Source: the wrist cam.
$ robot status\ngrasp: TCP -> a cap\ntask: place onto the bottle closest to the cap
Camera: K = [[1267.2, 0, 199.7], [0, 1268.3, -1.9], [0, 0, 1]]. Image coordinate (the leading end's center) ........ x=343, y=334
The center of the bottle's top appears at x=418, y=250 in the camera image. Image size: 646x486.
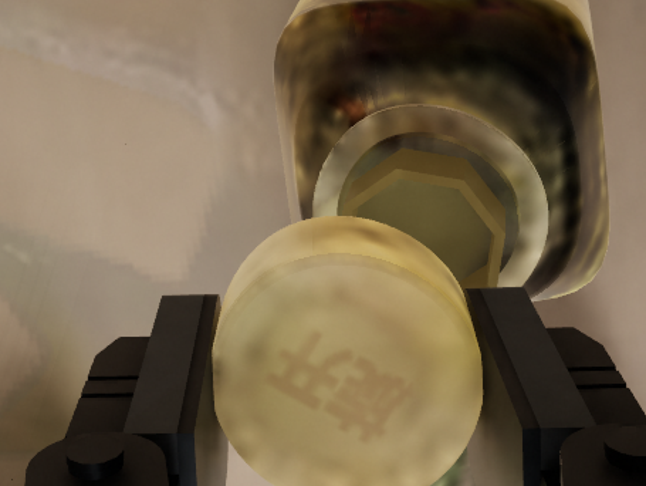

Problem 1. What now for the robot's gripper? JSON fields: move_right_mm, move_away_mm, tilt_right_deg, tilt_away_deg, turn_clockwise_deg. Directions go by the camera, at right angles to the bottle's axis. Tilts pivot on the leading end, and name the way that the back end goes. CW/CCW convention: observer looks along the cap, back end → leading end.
{"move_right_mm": 6.8, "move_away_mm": 0.8, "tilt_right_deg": -9, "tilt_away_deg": 8, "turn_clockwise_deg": 0}
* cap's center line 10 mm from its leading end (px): x=348, y=365
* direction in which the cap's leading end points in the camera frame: [0.06, -0.07, 1.00]
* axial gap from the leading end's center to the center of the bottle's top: 34.9 mm
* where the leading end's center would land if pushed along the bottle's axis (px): x=373, y=232
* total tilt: 12 degrees
